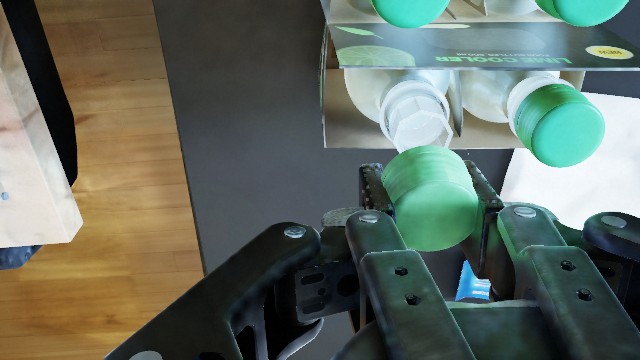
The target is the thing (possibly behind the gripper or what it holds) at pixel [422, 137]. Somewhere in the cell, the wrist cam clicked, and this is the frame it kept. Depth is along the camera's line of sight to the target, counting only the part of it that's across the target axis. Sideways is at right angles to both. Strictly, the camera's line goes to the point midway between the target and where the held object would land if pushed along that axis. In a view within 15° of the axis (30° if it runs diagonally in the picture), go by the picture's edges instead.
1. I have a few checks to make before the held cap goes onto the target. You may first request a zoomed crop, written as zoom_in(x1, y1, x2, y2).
zoom_in(320, 60, 500, 240)
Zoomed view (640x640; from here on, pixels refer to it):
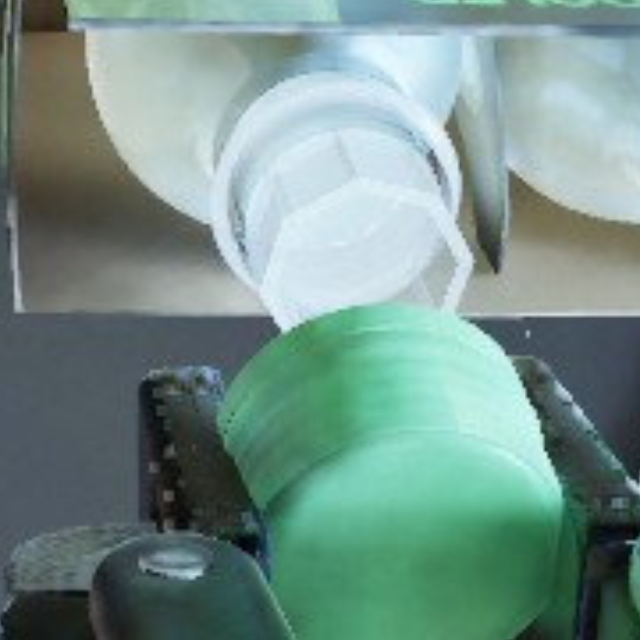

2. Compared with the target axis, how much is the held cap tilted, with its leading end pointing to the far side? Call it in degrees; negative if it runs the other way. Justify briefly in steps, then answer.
If it were straight, the held cap would be seen about 31° from end-on
It's seen about 37° from end-on
Its back end leans 37 - 31 = 6° to the far side, so its leading end points to the near side
=> -6

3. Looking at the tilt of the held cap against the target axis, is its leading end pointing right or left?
right

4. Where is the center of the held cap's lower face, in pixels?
(368, 433)

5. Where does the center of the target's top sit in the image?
(366, 275)

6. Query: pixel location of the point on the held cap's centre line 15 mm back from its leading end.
(401, 548)

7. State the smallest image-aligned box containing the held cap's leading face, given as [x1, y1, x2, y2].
[213, 301, 524, 553]

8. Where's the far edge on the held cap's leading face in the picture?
(411, 544)

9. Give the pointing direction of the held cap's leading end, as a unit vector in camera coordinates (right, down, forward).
[-0.01, -0.58, 0.81]

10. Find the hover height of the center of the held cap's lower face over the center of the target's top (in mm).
30.4 mm

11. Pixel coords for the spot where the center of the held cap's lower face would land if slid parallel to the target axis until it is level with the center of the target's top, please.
(314, 280)
